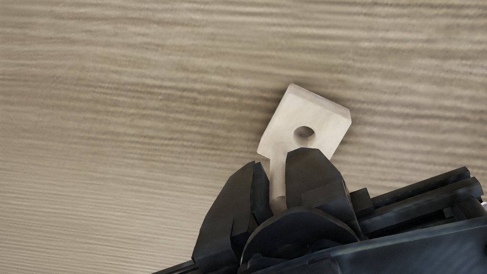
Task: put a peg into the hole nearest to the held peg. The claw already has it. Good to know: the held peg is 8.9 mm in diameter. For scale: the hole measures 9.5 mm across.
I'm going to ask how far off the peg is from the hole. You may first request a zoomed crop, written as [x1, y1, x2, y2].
[230, 110, 330, 210]
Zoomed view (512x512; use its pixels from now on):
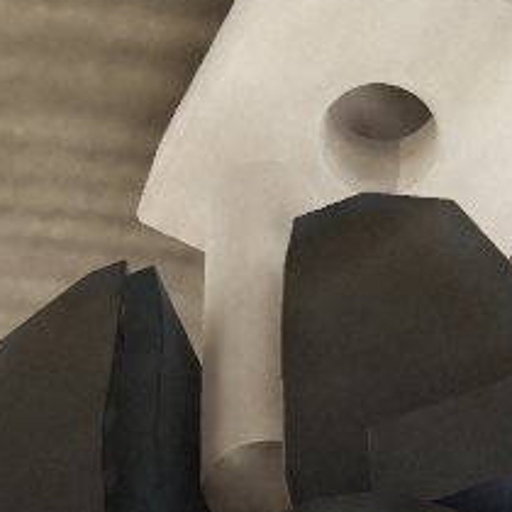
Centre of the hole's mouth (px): (378, 142)
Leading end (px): (264, 210)
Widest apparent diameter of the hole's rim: 122 px
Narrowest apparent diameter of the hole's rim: 113 px
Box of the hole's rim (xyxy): [318, 85, 439, 199]
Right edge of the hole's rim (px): (439, 151)
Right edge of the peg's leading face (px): (321, 216)
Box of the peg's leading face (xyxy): [207, 156, 321, 262]
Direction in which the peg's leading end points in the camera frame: [0.07, -0.36, 0.93]
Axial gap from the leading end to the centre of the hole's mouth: 9 mm
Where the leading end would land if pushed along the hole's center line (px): (272, 170)

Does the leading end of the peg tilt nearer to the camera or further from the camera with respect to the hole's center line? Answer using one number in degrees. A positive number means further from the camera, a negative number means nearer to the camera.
0

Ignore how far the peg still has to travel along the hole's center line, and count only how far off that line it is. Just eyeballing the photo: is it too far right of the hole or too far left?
It's too far left.

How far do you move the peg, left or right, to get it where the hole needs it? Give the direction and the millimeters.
8 mm right

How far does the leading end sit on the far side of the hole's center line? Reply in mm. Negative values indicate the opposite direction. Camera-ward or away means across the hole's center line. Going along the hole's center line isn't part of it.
+4

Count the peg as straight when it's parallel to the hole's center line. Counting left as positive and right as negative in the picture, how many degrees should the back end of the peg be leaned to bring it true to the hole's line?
5°
